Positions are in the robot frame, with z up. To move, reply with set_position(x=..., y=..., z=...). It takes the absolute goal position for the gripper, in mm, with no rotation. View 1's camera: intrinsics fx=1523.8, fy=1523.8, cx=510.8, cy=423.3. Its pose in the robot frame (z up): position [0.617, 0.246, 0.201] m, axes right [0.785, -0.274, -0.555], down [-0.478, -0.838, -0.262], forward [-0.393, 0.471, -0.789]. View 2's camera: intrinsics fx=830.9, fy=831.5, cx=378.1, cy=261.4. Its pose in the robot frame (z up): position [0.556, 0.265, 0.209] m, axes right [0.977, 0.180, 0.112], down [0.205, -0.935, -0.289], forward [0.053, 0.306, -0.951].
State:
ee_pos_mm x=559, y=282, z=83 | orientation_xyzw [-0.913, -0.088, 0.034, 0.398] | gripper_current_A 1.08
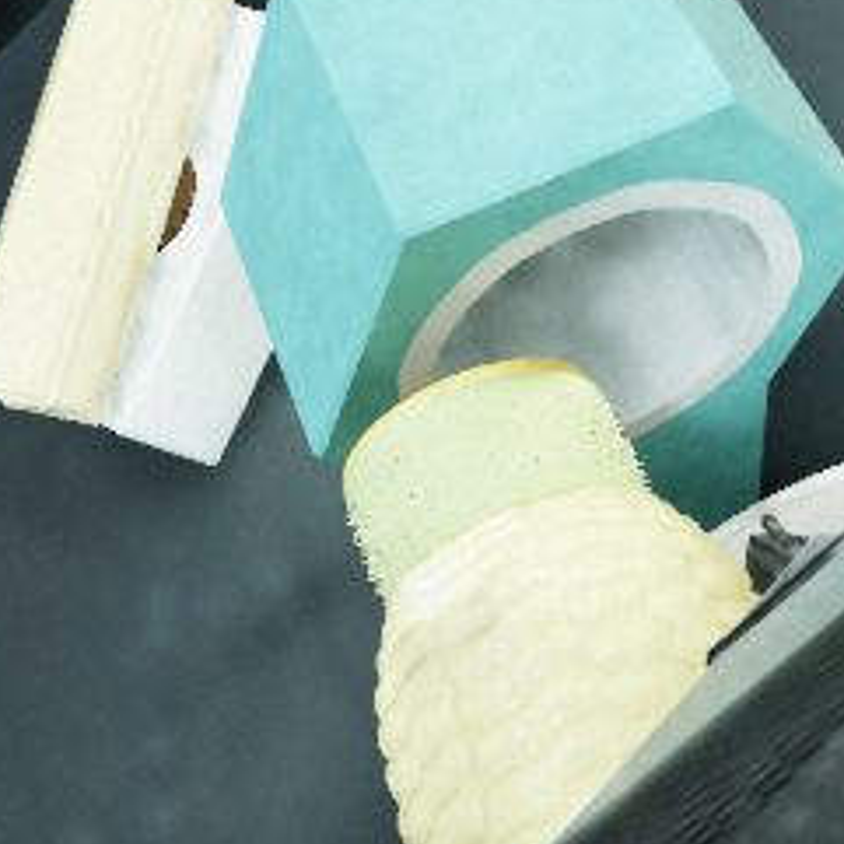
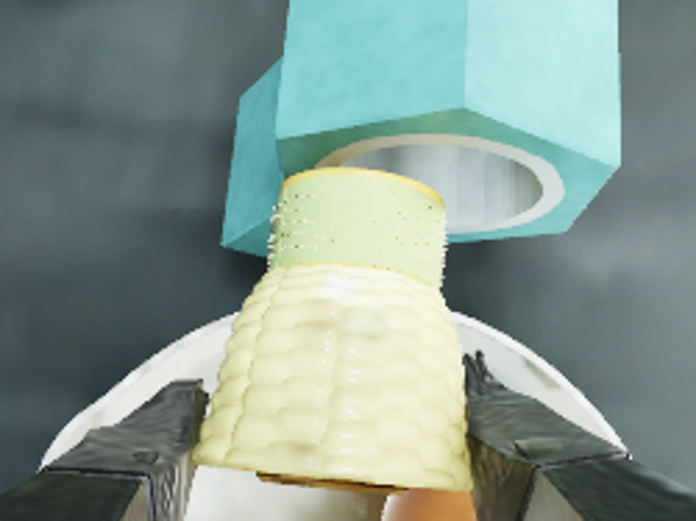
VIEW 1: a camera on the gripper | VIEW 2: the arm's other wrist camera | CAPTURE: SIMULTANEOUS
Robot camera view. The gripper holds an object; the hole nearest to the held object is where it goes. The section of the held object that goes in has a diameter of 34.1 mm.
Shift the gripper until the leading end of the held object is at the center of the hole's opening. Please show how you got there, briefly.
Now at x=559, y=282, z=83
Move by x=12, y=8, z=-10
x: 559 + 12 = 571
y: 282 + 8 = 290
z: 83 - 10 = 73
So: set_position(x=571, y=290, z=73)

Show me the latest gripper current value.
1.08 A
